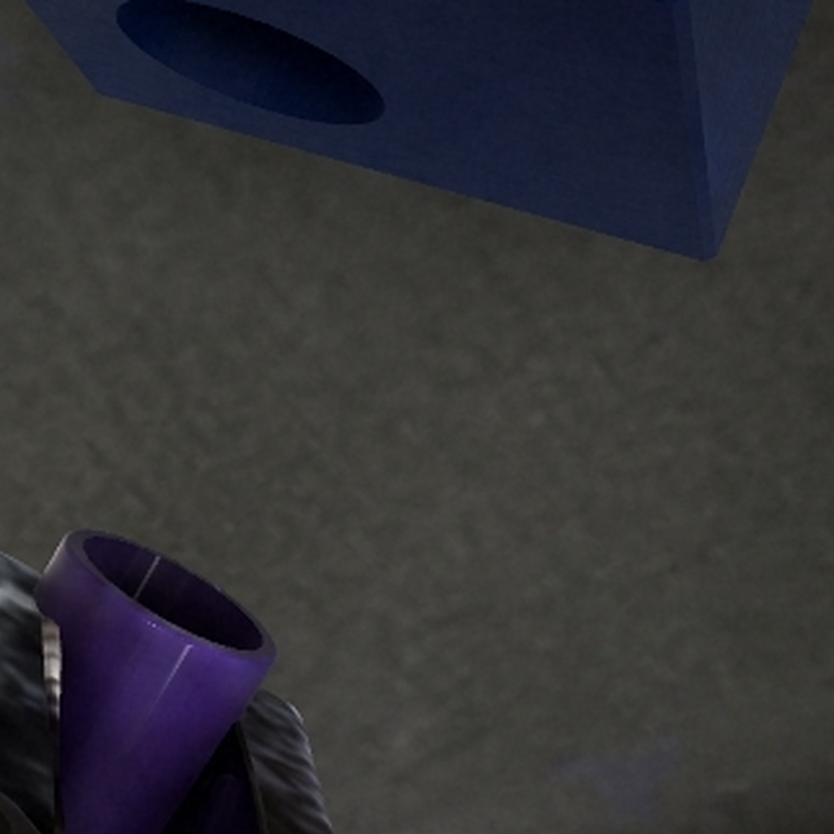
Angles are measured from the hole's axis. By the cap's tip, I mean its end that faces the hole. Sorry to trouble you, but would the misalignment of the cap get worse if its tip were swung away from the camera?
No
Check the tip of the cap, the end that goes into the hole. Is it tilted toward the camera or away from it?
Toward the camera
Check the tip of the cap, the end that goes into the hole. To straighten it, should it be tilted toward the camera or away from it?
Away from it
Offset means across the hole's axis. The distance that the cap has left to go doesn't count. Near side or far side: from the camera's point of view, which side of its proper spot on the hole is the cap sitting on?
Near side
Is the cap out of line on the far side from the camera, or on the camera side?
On the camera side, 1 mm.
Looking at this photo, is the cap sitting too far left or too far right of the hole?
It's sitting too far right.
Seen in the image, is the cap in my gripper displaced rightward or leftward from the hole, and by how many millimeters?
Rightward, 7 mm
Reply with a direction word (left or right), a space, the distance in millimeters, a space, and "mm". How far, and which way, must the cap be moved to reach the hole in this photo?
left 7 mm
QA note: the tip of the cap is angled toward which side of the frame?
Right
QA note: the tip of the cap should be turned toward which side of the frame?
Left
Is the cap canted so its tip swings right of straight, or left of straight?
Right
